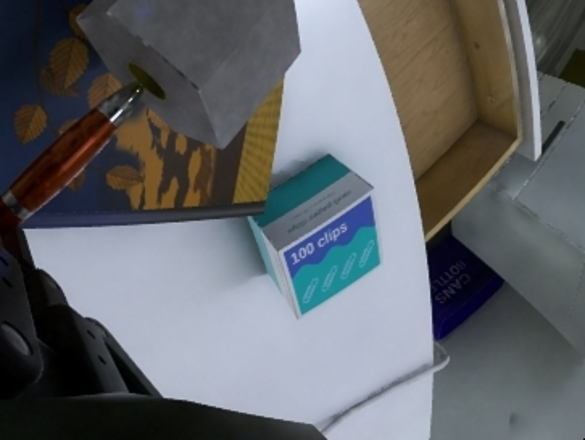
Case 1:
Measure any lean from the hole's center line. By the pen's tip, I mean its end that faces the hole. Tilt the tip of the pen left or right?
Left
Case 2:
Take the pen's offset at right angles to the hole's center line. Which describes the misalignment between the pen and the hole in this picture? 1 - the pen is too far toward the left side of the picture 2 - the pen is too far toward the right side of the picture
1
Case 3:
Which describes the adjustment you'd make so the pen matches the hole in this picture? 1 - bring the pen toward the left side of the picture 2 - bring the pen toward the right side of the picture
2
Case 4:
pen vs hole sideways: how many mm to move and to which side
0.8 mm, right
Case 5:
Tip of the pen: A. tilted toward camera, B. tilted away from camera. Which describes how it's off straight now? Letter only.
A
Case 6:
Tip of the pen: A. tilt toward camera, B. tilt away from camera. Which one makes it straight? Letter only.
B
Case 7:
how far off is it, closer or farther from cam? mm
farther, 5.4 mm
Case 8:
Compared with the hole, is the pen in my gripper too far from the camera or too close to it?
It's too far from the camera.
